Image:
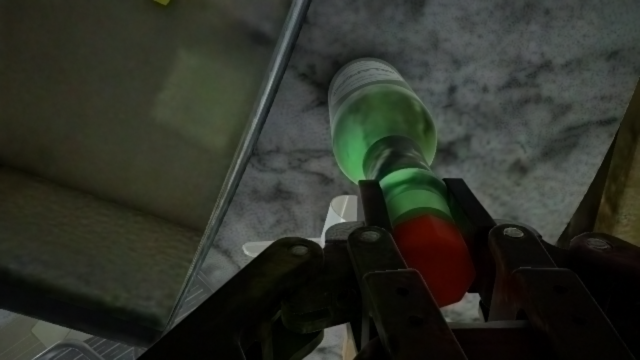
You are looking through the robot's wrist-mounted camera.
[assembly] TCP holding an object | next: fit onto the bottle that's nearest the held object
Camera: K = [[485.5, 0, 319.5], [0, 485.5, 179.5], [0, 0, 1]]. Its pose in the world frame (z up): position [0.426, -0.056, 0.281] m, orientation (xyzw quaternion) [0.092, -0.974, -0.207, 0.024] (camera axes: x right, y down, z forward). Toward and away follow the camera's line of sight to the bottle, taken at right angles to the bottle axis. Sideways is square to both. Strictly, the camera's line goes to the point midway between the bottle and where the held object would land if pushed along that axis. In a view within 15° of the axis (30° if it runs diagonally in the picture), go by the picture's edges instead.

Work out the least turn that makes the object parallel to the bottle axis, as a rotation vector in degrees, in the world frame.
[0, 0, 0]
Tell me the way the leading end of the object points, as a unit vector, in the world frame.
[0.00, 0.01, -1.00]
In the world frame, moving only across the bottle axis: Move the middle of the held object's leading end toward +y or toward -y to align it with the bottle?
-y
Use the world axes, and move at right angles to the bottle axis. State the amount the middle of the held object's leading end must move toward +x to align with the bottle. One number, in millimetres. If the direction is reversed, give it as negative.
1
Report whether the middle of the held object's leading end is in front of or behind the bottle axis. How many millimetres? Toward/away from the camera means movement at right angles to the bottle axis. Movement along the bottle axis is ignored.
Behind, 2 mm
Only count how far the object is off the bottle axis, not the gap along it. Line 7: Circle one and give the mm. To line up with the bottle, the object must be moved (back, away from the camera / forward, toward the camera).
Forward, toward the camera, 2 mm
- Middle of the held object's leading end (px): (423, 251)
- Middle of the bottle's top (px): (421, 239)
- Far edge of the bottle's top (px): (432, 267)
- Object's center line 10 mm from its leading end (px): (431, 270)
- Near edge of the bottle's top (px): (410, 209)
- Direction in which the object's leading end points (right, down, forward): [-0.01, -0.40, 0.92]
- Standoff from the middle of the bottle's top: 3 mm
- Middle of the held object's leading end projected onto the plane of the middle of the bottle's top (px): (422, 246)
